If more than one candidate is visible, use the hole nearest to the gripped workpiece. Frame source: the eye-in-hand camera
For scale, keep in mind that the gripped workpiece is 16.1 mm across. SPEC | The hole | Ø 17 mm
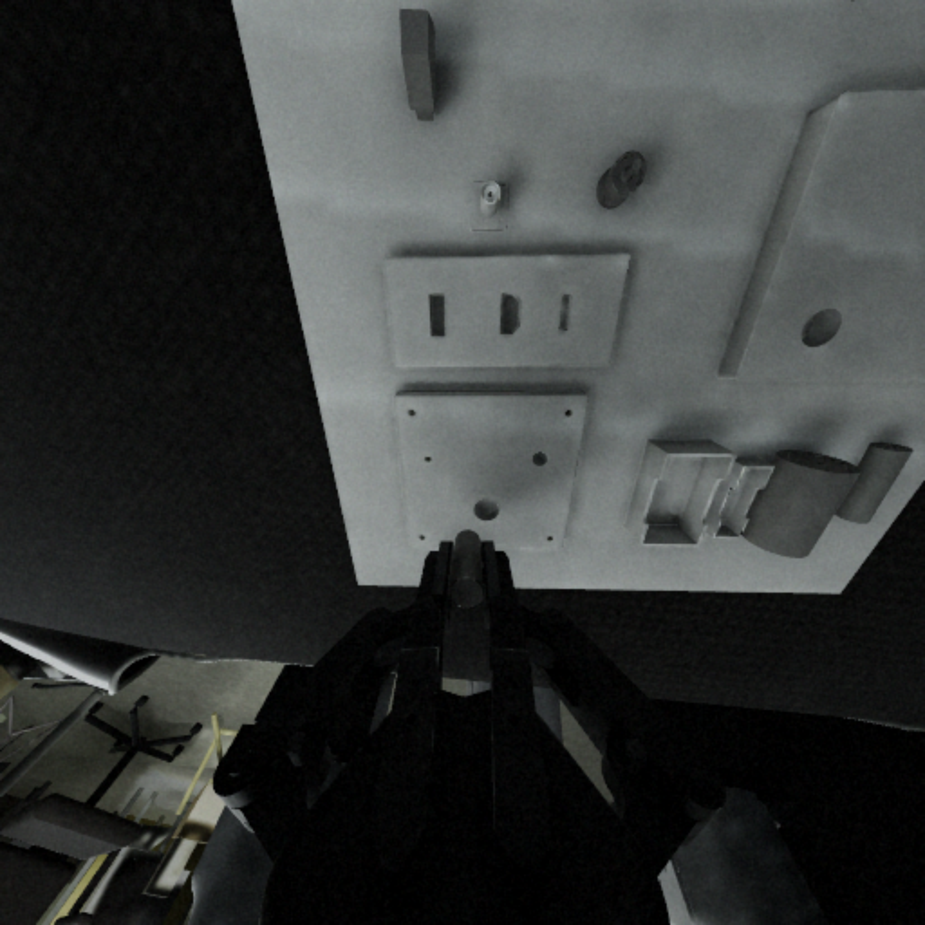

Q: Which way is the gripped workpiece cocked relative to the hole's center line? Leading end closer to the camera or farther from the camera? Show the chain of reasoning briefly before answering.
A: Leading end at (467, 541)
30 mm back along its center line: (466, 569)
If it were straight, that would be at (466, 579)
The difference has a component of 9.0 px closer to the camera
At about 1.42 px/mm, that's 9.0 / 1.42 = 6.3 mm
Its back end leans asin(6.3 / 30) = 12° that way, so its leading end points farther from the camera
Answer: farther
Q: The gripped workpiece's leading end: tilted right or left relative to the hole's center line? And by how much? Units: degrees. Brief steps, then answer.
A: Leading end at (467, 541)
30 mm back along its center line: (466, 569)
If it were straight, that would be at (466, 579)
The difference has a component of 0.5 px right
At about 1.9 px/mm, that's 0.5 / 1.9 = 0.3 mm
Its back end leans asin(0.3 / 30) = 1° that way, so its leading end points left
Answer: left, 1°
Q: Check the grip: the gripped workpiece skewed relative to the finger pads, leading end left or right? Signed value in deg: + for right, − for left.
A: 0
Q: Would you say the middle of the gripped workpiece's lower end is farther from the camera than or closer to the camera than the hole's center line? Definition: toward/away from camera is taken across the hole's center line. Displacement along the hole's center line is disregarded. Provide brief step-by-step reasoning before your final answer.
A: Leading end at (467, 541), hole at (486, 510)
Gap along the axis ≈ 20.8 mm
Pushed straight in, it lands at (468, 521)
Its miss has a component of 10.9 px farther from the camera
Scale that way ≈ 1.22 px/mm
Offset = 10.9 / 1.22 = 8.9 mm
Answer: farther
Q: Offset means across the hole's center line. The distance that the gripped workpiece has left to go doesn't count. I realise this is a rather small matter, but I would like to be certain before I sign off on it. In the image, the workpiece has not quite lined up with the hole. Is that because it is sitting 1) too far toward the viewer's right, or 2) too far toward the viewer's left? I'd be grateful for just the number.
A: 2
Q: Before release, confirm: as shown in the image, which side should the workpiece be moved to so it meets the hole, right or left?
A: Right
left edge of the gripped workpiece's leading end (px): (454, 541)
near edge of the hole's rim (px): (486, 498)
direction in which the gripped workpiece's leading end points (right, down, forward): [0.03, -0.22, 0.98]
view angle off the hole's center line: 34°
